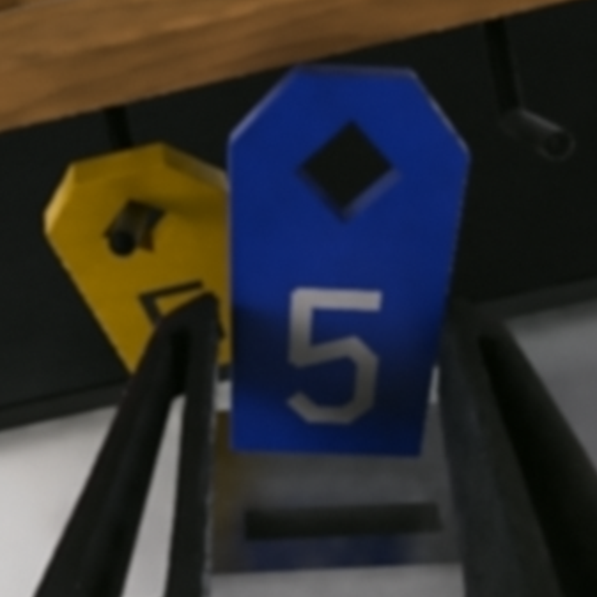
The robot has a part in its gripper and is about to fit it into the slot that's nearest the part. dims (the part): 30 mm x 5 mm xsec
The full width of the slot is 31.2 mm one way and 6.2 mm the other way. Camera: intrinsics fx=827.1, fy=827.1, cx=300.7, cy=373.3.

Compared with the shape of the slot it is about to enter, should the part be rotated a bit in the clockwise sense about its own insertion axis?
No

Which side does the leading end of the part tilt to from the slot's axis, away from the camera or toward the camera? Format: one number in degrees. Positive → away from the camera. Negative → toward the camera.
-6

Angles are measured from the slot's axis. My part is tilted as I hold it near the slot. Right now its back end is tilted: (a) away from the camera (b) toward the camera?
a

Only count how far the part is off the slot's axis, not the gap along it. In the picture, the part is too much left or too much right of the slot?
Too much left

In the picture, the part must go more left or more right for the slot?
More right

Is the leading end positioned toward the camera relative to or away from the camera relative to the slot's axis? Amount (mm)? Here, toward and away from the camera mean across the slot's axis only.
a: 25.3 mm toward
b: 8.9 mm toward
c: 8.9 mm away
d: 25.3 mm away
c

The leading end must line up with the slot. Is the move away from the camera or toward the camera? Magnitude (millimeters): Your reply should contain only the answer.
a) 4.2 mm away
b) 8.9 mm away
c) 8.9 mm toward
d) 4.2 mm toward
c

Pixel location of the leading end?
(325, 445)

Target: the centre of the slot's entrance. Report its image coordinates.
(342, 520)

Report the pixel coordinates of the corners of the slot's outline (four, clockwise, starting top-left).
(243, 510), (436, 501), (444, 532), (243, 541)

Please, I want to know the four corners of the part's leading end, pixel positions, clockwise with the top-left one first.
(232, 432), (417, 439), (420, 459), (230, 451)

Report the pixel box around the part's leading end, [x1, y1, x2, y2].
[230, 432, 420, 459]

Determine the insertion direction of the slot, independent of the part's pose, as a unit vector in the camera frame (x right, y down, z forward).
[-0.02, 0.76, 0.65]

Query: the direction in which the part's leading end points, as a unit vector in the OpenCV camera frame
[-0.04, 0.83, 0.56]

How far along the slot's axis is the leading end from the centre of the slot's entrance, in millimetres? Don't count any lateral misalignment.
7.5 mm

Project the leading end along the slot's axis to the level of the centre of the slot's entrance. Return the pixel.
(323, 477)
